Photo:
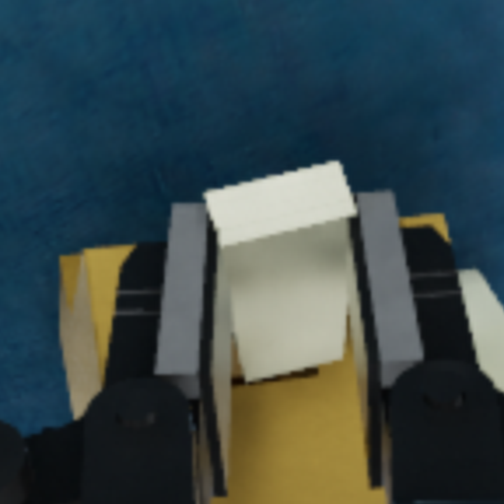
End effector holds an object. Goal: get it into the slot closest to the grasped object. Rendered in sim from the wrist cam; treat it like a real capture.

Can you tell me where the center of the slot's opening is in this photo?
[263, 358]
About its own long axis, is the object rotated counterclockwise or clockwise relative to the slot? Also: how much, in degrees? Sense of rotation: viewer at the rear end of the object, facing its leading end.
Counterclockwise, 4 degrees
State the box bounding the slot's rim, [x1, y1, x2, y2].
[207, 329, 319, 388]
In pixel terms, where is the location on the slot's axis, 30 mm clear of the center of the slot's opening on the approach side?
[296, 315]
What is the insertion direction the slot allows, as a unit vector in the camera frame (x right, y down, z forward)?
[-0.16, 0.47, 0.87]
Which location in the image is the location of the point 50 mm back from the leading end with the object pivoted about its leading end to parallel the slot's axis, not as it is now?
[355, 268]
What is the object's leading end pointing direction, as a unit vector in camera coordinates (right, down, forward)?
[0.06, 0.48, 0.87]
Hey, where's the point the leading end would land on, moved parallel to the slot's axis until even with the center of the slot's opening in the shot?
[283, 358]
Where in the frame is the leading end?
[289, 351]
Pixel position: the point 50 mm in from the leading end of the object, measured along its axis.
[284, 265]
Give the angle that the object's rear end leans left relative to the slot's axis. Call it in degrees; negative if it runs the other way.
13
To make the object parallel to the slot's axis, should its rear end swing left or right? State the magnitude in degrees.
Right, 13 degrees
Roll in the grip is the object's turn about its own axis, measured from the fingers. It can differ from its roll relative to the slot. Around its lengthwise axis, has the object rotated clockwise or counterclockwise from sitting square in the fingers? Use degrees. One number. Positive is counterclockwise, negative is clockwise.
11
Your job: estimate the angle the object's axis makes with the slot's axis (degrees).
13 degrees
